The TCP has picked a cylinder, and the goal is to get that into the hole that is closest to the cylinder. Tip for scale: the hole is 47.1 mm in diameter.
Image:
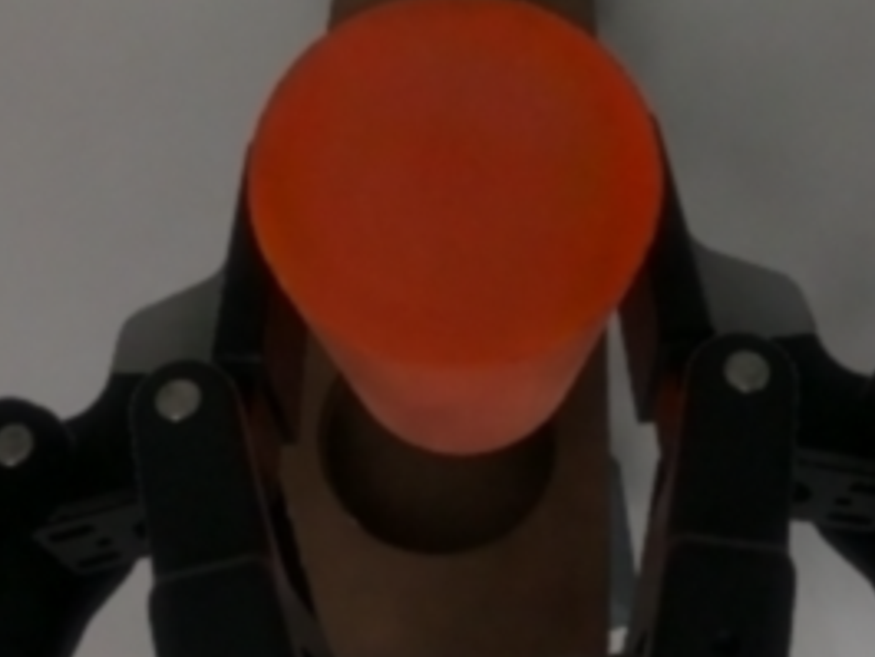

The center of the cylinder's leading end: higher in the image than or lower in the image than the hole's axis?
higher
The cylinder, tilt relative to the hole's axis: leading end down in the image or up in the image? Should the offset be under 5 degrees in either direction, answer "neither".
neither
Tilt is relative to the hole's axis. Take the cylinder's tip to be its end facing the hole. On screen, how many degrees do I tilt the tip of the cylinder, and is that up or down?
4°, down
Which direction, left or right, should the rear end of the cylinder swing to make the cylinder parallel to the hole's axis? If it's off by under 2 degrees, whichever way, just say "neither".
neither
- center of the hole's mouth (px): [436, 435]
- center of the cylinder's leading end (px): [461, 337]
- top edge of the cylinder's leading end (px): [462, 227]
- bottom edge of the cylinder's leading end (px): [460, 454]
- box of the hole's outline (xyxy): [318, 322, 558, 554]
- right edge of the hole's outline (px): [558, 435]
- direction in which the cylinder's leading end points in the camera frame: [-0.01, 0.45, 0.89]
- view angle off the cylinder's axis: 14 degrees
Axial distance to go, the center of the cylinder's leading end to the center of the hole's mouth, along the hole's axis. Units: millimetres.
Unclear from nearly end-on: probably 3 to 21 mm. A look from the side would settle it.
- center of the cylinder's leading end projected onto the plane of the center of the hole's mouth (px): [463, 350]
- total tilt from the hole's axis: 4 degrees
